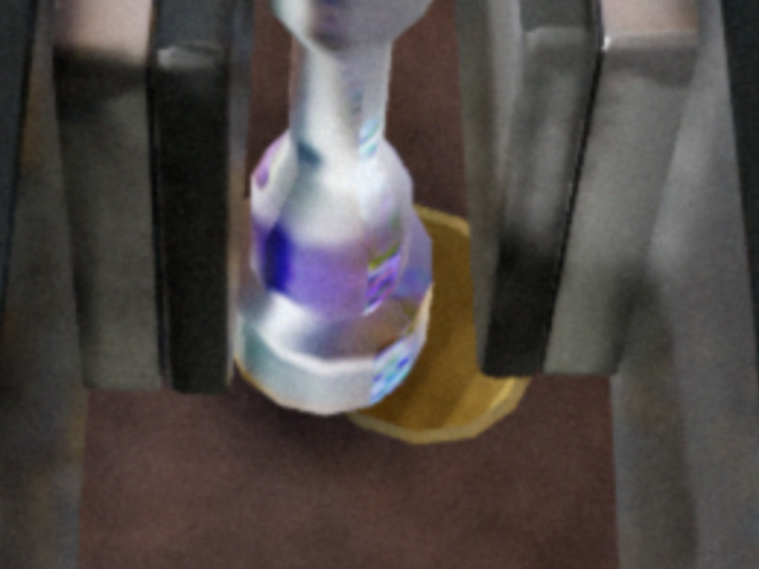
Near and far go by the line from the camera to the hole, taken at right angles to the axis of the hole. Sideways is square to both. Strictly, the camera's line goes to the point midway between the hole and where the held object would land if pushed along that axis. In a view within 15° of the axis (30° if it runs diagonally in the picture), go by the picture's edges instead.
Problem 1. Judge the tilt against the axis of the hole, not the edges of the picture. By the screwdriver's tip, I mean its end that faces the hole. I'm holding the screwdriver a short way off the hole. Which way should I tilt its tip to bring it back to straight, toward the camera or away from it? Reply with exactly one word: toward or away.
toward
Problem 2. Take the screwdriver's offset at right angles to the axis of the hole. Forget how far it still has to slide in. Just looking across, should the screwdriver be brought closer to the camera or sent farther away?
farther away
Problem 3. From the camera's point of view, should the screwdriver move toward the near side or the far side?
Toward the far side.
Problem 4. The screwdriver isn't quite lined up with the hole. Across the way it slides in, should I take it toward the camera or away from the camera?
away
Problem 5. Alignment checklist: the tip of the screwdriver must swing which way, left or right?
left
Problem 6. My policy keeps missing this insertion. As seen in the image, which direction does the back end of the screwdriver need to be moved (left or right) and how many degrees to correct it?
Right, 10.4 degrees
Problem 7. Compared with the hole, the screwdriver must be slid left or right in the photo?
Right
